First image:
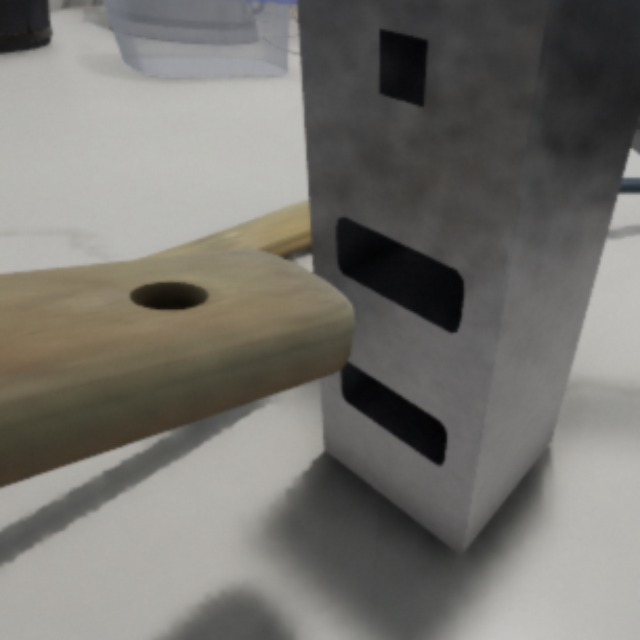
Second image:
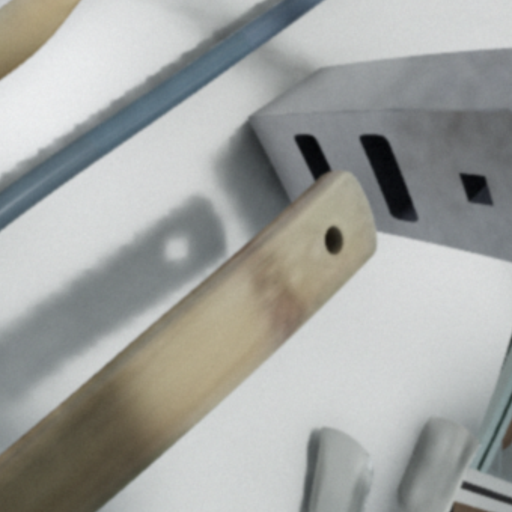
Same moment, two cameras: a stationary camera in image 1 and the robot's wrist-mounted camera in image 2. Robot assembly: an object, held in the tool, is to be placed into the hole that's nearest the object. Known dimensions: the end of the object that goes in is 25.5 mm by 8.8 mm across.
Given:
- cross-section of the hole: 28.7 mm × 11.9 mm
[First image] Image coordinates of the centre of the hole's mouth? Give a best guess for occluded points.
(395, 272)
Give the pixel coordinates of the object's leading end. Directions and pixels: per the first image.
(317, 298)
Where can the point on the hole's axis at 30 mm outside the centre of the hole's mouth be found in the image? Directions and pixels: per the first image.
(219, 358)
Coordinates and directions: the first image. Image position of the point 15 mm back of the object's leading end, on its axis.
(209, 321)
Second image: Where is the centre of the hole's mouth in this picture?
(389, 178)
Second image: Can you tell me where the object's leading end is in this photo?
(359, 203)
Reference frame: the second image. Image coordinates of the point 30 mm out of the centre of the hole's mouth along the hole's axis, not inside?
(321, 235)
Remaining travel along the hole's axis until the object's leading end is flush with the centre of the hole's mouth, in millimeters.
14.8 mm
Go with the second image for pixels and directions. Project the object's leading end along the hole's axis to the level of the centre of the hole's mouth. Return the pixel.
(391, 176)
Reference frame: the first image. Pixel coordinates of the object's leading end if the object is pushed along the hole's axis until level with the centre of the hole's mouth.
(391, 264)
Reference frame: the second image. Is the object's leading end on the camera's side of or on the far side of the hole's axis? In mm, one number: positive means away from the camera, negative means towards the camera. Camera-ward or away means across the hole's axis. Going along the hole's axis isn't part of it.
-1.6
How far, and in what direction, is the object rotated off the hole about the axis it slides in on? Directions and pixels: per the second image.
2 degrees counterclockwise
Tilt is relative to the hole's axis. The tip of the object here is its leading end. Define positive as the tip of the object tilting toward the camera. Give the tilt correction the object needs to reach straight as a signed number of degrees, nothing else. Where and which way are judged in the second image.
12
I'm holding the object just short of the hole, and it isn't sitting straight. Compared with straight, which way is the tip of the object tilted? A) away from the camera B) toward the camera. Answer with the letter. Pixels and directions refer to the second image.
A
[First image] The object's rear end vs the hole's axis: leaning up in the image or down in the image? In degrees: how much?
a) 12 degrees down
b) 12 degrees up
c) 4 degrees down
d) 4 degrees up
b
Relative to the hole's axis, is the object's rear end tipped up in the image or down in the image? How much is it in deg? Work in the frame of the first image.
12 degrees up
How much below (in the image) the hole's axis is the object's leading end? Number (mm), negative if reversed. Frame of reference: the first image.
-1.6
